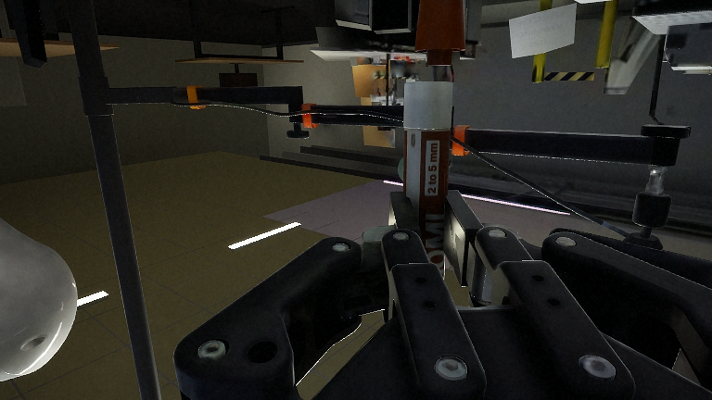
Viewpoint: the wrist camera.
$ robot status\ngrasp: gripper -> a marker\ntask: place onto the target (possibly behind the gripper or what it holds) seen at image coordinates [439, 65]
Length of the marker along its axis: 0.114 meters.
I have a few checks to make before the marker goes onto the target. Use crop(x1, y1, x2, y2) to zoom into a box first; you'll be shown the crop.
crop(350, 30, 500, 180)
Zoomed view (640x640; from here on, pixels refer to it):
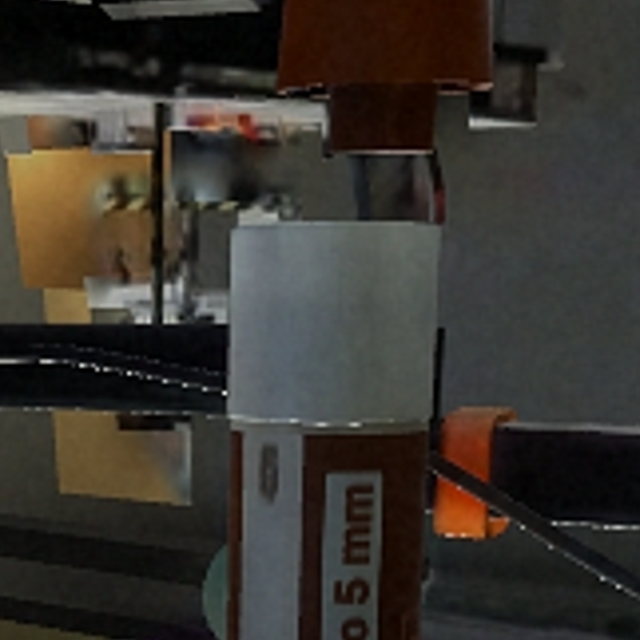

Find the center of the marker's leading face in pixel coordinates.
(334, 225)

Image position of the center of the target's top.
(381, 152)

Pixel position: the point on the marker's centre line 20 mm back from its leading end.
(327, 457)

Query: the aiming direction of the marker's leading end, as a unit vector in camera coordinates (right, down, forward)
[-0.01, -0.97, -0.23]

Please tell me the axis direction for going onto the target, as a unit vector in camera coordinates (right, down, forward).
[-0.02, -0.96, -0.27]

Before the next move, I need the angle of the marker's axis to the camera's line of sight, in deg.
88

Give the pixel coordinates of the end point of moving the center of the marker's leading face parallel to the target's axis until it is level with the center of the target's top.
(337, 151)

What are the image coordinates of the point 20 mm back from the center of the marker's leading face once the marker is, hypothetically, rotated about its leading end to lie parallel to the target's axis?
(327, 455)

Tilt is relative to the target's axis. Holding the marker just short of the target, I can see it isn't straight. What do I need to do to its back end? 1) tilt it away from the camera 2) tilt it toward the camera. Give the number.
1

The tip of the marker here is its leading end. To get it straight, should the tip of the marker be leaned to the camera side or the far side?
Lean it 3° to the camera side.

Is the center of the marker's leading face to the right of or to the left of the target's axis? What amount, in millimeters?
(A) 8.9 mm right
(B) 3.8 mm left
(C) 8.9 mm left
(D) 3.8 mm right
B

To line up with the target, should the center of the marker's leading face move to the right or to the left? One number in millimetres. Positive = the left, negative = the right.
-3.8
